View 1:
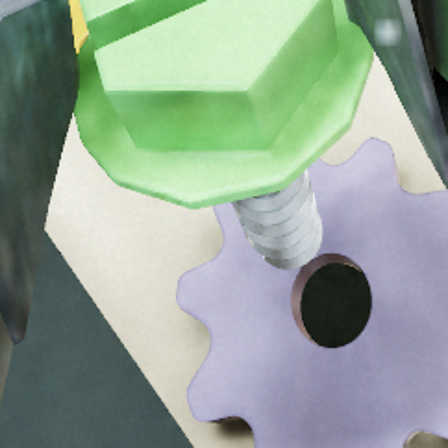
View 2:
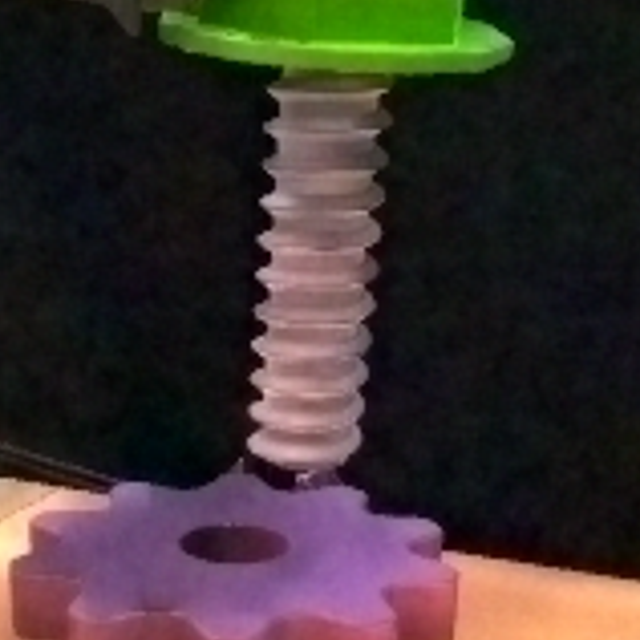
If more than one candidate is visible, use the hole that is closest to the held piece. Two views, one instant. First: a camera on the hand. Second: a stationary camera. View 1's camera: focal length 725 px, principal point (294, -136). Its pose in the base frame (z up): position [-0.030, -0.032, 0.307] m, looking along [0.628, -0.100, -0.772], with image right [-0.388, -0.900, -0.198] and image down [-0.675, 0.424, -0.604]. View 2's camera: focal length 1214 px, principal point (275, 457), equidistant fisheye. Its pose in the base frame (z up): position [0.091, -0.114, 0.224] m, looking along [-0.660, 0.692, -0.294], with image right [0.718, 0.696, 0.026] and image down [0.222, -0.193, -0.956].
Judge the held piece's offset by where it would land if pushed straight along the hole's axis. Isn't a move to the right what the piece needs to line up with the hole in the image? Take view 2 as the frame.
No
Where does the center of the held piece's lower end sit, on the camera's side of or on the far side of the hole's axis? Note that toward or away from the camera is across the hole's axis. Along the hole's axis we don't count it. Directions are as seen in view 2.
camera's side
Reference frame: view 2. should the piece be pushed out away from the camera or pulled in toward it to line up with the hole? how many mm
pushed out away from the camera, 5.2 mm
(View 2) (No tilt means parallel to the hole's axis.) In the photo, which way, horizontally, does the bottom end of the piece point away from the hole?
Left
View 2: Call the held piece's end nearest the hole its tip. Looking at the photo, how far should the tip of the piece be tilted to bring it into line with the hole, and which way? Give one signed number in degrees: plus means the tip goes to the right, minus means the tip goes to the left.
2°
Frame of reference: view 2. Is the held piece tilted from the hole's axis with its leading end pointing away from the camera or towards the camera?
away
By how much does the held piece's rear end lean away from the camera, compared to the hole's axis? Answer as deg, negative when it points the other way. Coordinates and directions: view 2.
-12
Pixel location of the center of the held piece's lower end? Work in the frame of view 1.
(289, 233)
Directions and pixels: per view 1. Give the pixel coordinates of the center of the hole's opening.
(330, 299)
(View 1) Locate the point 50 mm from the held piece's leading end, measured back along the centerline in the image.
(223, 43)
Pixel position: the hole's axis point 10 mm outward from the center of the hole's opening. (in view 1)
(320, 289)
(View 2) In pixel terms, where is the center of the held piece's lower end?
(296, 454)
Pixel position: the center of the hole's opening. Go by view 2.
(235, 542)
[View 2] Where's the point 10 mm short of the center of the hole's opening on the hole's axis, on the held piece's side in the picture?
(236, 463)
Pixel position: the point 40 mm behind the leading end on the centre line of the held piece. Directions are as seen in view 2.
(321, 103)
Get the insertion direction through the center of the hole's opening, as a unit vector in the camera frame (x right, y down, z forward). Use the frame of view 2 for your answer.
[-0.03, 0.96, 0.29]
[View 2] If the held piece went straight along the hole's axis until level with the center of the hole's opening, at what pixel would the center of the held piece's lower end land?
(293, 560)
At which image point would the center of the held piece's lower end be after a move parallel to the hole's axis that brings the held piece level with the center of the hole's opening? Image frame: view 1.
(304, 249)
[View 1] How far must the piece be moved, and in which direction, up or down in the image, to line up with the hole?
7.5 mm down
